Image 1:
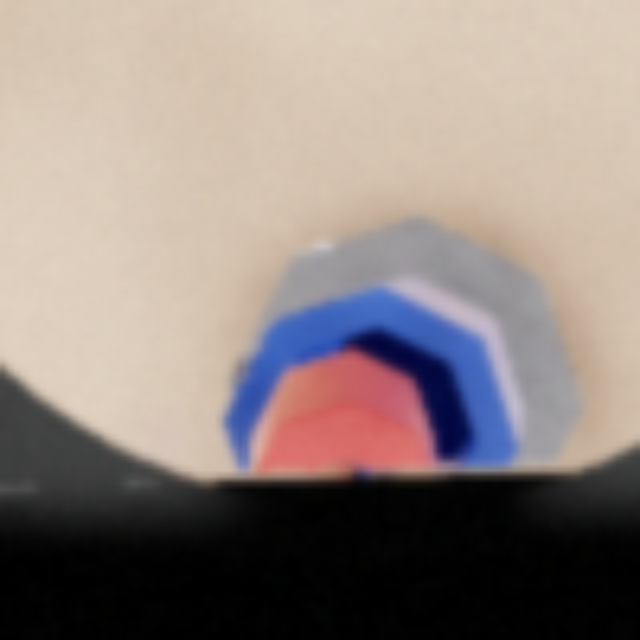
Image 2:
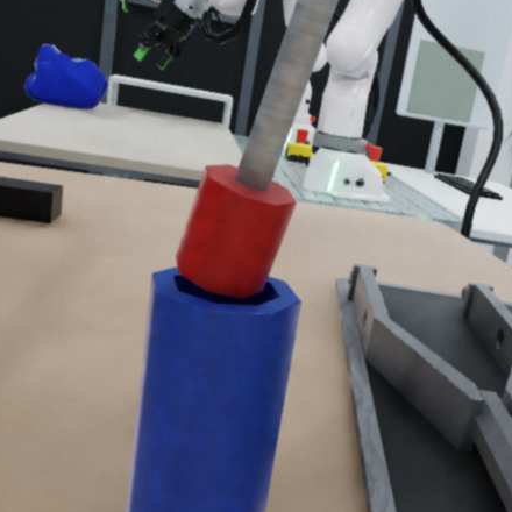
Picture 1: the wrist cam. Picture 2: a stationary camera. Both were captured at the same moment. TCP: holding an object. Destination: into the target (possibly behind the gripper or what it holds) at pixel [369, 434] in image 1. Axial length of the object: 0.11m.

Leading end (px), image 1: (344, 435)
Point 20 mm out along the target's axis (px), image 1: (357, 448)
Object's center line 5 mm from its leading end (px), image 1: (344, 449)
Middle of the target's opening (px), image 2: (226, 286)
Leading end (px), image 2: (218, 274)
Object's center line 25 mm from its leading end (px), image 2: (258, 165)
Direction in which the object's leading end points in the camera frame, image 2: [-0.37, 0.87, 0.34]
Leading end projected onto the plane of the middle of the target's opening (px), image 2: (216, 287)
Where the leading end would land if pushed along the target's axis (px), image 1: (346, 433)
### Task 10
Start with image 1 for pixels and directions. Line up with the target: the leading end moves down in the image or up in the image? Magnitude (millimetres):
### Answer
0.0 mm
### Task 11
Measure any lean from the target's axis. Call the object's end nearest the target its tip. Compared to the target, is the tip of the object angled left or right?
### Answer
Left.
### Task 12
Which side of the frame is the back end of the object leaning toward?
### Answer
Right
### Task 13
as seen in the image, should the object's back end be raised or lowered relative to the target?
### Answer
it should be raised.
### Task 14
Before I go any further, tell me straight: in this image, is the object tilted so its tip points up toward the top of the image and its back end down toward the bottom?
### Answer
Yes
